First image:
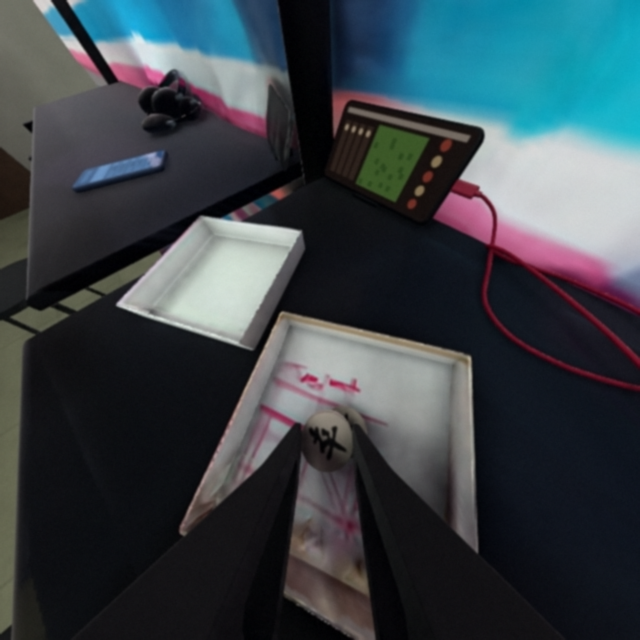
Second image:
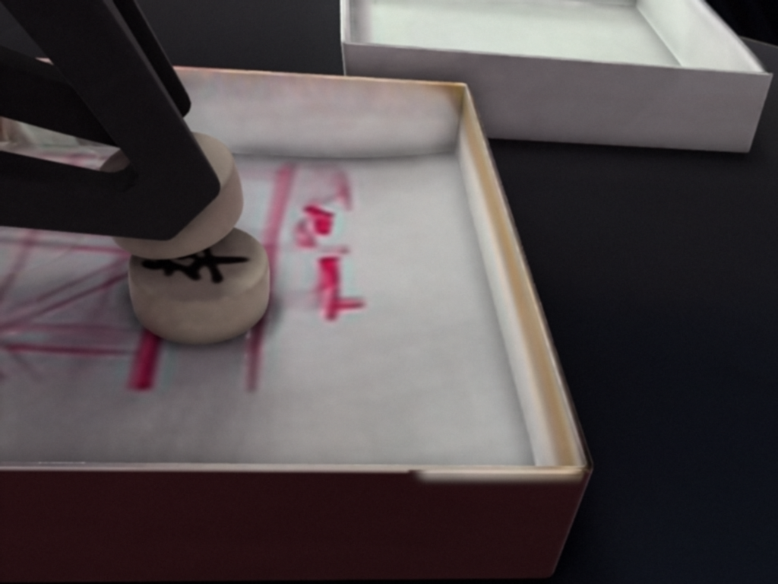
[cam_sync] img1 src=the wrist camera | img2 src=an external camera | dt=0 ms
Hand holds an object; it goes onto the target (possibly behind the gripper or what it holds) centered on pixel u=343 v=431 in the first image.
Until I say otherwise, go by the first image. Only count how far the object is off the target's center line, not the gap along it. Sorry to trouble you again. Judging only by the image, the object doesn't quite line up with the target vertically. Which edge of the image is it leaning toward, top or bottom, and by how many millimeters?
Bottom, 2 mm
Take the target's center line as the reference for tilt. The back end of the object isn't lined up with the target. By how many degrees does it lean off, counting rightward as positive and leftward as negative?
+4°
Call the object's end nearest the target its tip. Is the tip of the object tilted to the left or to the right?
The tip is tilted to the left.
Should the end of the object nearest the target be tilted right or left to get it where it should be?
right
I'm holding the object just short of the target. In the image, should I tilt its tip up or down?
Down
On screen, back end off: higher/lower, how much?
Lower, 11°
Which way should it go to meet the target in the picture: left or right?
Right
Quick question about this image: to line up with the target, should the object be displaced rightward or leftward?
It should be displaced rightward.
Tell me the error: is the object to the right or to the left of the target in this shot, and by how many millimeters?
To the left, 9 millimeters
